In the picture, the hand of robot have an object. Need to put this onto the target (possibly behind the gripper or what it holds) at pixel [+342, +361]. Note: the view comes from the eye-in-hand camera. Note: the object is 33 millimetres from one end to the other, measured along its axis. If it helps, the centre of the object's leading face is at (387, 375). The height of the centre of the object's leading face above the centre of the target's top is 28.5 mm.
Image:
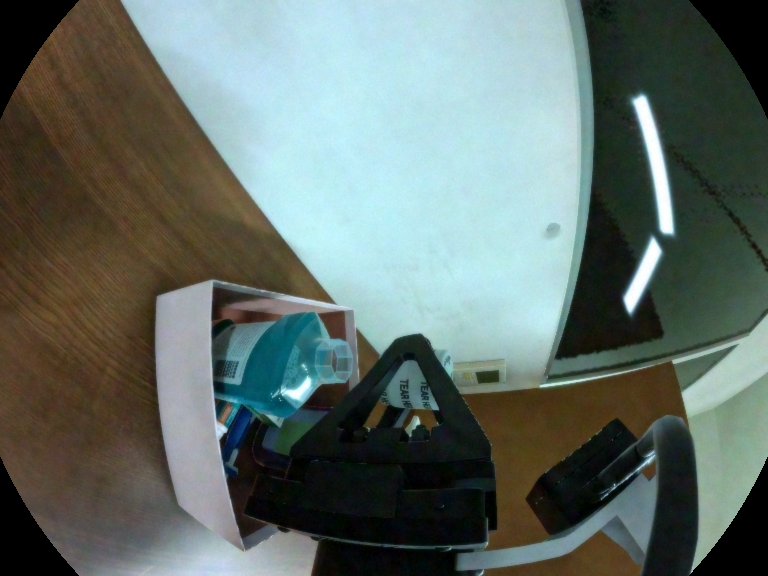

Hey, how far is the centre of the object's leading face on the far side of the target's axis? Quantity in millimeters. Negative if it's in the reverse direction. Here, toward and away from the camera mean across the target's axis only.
-1.2
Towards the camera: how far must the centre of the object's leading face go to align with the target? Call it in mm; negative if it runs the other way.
-1.2
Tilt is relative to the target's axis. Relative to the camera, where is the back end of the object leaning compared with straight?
Toward the camera
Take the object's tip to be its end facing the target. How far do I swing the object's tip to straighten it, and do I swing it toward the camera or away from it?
3°, toward the camera
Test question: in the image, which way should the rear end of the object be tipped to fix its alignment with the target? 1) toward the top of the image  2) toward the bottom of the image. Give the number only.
1
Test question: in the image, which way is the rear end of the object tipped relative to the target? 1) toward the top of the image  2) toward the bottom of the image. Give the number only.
2
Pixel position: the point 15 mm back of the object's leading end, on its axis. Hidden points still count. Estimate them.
(413, 377)
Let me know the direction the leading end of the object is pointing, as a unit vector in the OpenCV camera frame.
[-0.90, 0.05, 0.43]
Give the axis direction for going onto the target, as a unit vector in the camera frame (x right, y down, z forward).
[-0.92, 0.13, 0.36]
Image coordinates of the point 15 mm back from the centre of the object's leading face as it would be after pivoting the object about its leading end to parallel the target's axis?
(414, 375)
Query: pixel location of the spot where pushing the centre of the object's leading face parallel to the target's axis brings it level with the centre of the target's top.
(341, 375)
